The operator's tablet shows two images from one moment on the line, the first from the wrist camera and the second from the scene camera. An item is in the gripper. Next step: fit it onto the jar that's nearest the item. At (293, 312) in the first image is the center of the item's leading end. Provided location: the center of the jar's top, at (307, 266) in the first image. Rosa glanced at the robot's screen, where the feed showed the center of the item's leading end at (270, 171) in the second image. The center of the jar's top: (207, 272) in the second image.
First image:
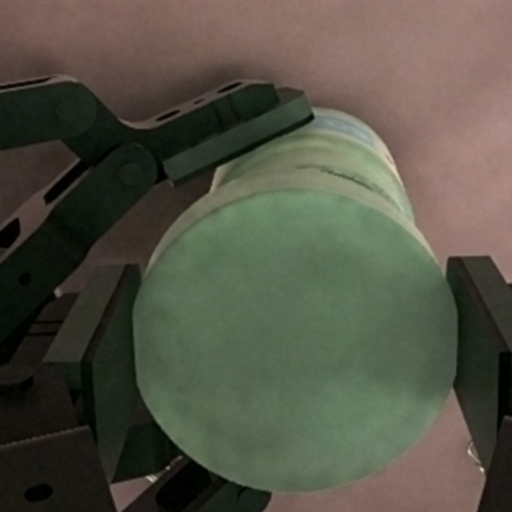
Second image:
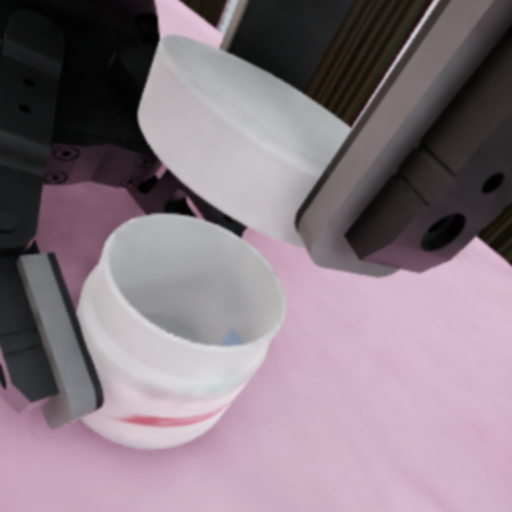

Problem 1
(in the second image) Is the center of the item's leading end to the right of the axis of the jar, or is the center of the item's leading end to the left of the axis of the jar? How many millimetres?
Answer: Right, 2.0 mm

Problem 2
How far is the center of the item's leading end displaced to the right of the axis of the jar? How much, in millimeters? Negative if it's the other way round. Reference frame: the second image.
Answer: +2.0

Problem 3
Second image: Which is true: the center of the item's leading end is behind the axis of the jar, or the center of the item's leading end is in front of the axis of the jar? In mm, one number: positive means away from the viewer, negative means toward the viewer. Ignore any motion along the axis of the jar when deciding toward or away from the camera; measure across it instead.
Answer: +4.9

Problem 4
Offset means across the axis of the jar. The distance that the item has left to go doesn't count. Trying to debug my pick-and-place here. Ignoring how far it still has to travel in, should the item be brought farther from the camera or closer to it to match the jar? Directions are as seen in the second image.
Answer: Closer

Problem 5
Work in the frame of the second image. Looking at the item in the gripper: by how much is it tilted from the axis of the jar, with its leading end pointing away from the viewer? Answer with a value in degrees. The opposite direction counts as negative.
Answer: -1

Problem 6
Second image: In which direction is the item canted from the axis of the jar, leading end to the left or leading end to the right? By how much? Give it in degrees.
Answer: 0 degrees

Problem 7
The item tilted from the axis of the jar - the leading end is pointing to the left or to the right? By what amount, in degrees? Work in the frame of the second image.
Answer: 0 degrees

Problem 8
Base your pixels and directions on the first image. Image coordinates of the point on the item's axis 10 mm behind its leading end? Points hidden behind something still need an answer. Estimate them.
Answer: (292, 339)

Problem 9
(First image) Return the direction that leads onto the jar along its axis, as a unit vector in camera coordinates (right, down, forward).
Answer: [-0.01, -0.22, 0.98]

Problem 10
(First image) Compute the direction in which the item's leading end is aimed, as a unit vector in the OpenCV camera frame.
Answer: [0.00, -0.21, 0.98]

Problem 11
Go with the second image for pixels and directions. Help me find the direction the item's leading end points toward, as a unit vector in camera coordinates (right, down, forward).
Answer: [-0.51, 0.69, 0.52]

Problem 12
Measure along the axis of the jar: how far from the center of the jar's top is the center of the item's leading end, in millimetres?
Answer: 29.4 mm

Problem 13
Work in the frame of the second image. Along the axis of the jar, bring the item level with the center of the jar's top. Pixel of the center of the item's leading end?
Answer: (219, 265)

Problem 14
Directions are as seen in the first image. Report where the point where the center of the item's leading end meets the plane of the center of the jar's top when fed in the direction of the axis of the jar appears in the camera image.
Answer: (292, 248)
